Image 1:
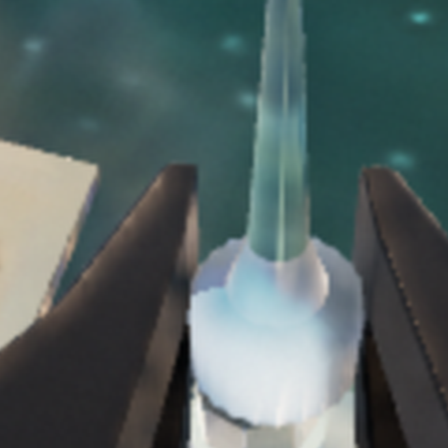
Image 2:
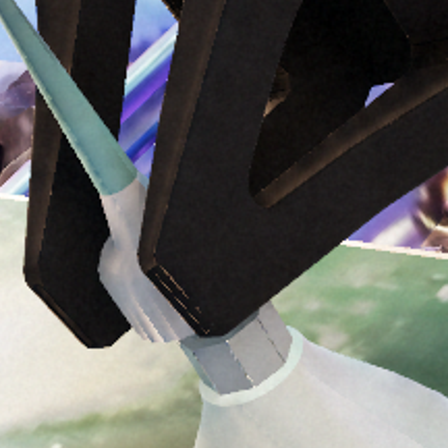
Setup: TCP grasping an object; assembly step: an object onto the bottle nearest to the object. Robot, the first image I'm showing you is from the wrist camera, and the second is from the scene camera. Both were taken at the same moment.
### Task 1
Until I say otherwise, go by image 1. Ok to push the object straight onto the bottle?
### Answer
No. Move the object 2 mm left. Then slide it straight on.

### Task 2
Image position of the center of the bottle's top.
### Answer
(255, 376)

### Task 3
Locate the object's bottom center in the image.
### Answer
(274, 355)

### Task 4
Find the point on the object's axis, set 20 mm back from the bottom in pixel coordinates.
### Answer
(278, 226)

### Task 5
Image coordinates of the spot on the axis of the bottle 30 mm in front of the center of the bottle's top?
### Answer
(250, 176)

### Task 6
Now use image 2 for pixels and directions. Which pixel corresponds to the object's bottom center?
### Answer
(194, 298)

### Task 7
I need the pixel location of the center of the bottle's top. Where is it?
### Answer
(219, 314)

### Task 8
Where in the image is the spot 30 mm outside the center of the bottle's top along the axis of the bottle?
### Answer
(98, 119)

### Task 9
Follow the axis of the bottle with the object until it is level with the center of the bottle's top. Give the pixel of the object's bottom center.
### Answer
(206, 317)

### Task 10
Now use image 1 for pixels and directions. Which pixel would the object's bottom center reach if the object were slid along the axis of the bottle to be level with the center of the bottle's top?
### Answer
(274, 372)

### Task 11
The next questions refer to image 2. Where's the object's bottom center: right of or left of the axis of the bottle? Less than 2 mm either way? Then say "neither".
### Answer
neither

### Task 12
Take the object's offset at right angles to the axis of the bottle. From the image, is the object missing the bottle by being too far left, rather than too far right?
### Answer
Yes

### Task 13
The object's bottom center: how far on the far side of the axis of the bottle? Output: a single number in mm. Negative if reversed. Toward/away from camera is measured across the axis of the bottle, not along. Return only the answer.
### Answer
+1

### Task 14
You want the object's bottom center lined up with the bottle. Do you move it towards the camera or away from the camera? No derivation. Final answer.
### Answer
towards
